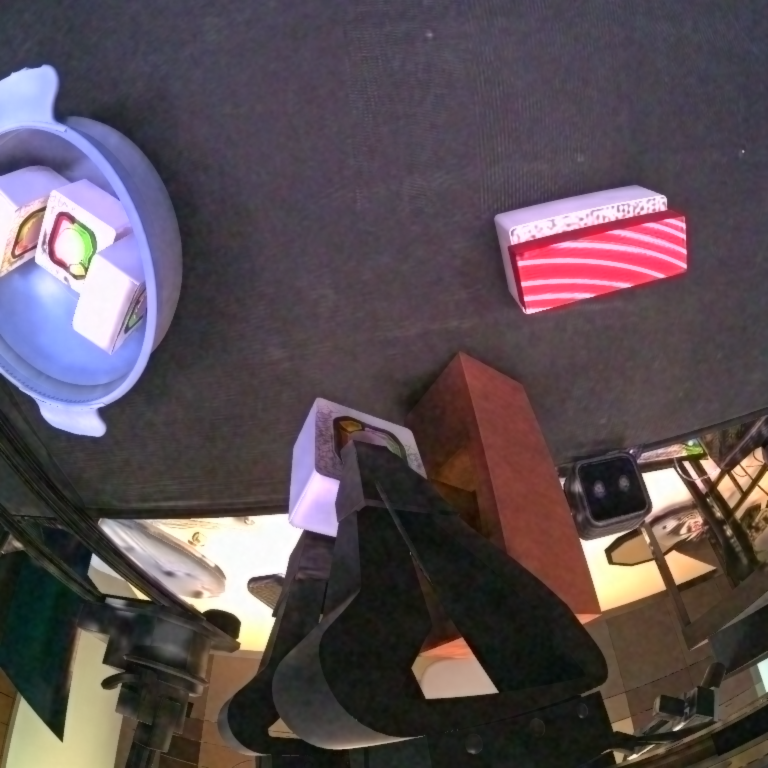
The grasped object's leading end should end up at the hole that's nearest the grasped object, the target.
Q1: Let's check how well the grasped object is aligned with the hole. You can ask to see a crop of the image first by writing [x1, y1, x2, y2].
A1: [270, 330, 610, 670]
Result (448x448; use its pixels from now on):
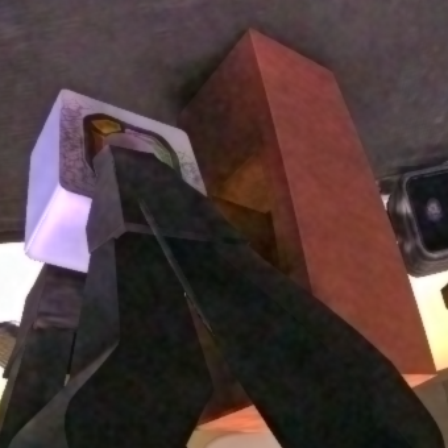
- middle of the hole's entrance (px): [241, 228]
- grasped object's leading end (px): [180, 206]
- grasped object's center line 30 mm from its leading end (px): [70, 174]
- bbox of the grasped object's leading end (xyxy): [150, 131, 219, 291]
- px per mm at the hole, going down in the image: 3.6
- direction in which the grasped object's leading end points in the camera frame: [0.88, 0.34, 0.32]
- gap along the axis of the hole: 21.2 mm
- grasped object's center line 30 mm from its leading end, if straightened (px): [72, 168]
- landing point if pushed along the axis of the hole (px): [245, 228]
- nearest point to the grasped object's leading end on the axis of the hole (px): [176, 207]
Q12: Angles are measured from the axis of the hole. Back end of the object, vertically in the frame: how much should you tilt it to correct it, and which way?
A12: 3°, up
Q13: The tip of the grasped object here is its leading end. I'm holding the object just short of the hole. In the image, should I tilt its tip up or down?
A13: Down
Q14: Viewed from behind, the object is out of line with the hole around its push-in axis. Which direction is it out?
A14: Counterclockwise
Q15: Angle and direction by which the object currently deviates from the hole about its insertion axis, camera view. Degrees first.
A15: 12° counterclockwise
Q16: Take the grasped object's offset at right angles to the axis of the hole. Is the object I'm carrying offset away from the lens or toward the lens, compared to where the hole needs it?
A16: It's offset toward the lens.
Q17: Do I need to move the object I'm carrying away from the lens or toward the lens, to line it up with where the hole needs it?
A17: I need to move it away from the lens.
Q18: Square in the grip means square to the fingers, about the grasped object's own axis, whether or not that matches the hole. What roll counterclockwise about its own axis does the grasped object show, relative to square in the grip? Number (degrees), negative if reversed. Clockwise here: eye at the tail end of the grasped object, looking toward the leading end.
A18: 6
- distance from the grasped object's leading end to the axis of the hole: 1.9 mm
